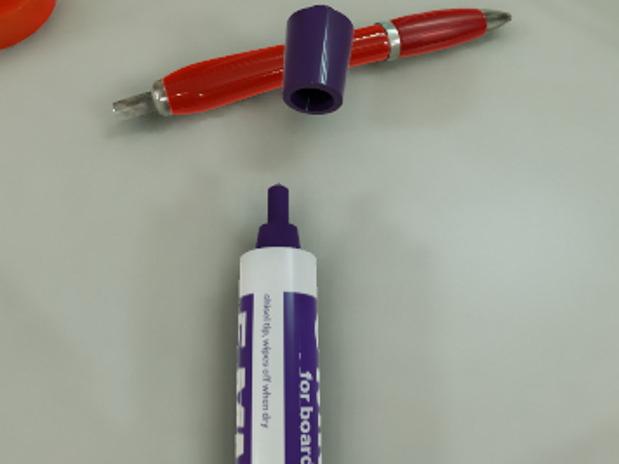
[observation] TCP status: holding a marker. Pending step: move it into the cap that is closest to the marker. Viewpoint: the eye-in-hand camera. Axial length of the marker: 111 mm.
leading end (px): [278, 182]
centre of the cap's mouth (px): [312, 100]
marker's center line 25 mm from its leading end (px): [278, 284]
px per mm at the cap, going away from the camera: 2.0
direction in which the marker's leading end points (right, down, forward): [-0.01, -0.89, 0.46]
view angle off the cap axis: 59°
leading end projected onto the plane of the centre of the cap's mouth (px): [288, 104]
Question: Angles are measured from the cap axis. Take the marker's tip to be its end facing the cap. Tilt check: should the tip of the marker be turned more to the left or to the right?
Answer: right
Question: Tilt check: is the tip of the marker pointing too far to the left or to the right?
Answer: left
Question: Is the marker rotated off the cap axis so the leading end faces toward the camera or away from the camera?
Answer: away
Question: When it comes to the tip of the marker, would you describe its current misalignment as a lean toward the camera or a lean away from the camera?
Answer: Away
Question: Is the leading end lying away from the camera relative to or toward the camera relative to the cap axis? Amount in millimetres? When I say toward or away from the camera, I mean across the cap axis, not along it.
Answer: 3.4 mm away
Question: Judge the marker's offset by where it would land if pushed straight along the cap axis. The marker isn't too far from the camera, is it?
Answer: Yes, it is.
